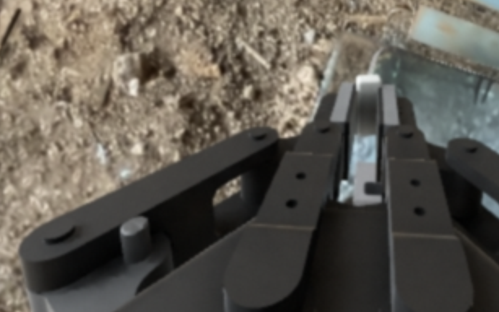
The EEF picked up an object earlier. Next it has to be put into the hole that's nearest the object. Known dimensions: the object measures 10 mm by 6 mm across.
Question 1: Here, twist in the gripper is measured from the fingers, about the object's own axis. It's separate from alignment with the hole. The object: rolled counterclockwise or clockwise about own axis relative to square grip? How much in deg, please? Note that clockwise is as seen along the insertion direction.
counterclockwise, 13°
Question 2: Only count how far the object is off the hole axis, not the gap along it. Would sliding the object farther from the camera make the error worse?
Yes
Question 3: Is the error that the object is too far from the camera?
Yes
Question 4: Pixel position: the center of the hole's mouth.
(377, 188)
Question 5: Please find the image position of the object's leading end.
(366, 133)
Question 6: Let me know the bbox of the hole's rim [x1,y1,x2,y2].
[364, 182, 389, 195]
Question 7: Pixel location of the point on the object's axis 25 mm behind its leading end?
(368, 83)
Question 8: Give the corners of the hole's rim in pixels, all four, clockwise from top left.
(365, 182), (389, 183), (389, 195), (364, 194)
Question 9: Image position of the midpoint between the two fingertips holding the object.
(366, 112)
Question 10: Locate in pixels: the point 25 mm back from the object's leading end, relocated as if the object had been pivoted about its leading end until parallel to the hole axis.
(369, 83)
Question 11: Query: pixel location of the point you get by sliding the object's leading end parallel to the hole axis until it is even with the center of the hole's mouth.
(364, 177)
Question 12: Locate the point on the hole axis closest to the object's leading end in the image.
(380, 143)
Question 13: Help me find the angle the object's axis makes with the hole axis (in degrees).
0°
